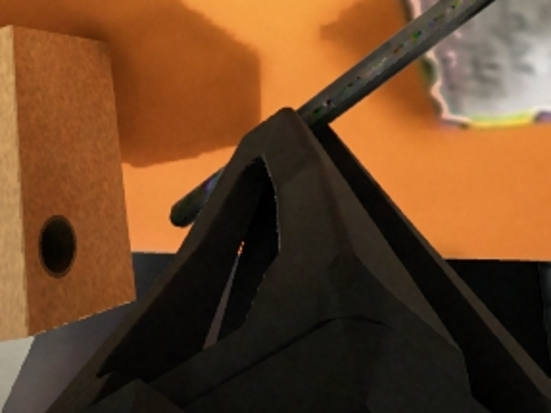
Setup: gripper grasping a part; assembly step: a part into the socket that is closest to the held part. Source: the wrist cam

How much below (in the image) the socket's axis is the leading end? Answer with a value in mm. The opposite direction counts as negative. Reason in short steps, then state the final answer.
Leading end at (174, 220), socket at (58, 245)
Gap along the axis ≈ 30.5 mm
Pushed straight in, it lands at (71, 240)
Its miss has a component of 3.2 px toward the top of the picture
Scale that way ≈ 4.45 px/mm
Offset = 3.2 / 4.45 = 0.7 mm
Answer: -0.7

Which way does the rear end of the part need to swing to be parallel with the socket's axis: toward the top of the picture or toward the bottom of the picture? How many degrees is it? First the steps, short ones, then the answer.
Leading end at (174, 220)
50 mm back along its center line: (336, 98)
If it were straight, that would be at (377, 180)
The difference has a component of 88.0 px toward the top of the picture
At about 5.04 px/mm, that's 88.0 / 5.04 = 17.5 mm
Its rear end leans asin(17.5 / 50) = 20° that way, so its leading end points toward the bottom of the picture
Answer: Down, 20°

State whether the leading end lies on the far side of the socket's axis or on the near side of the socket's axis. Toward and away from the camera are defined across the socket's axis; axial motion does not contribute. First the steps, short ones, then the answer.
Leading end at (174, 220), socket at (58, 245)
Gap along the axis ≈ 30.5 mm
Pushed straight in, it lands at (71, 240)
Its miss has a component of 13.7 px to the far side
Scale that way ≈ 2.75 px/mm
Offset = 13.7 / 2.75 = 5.0 mm
Answer: Far side
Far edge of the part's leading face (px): (181, 218)
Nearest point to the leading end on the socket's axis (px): (163, 225)
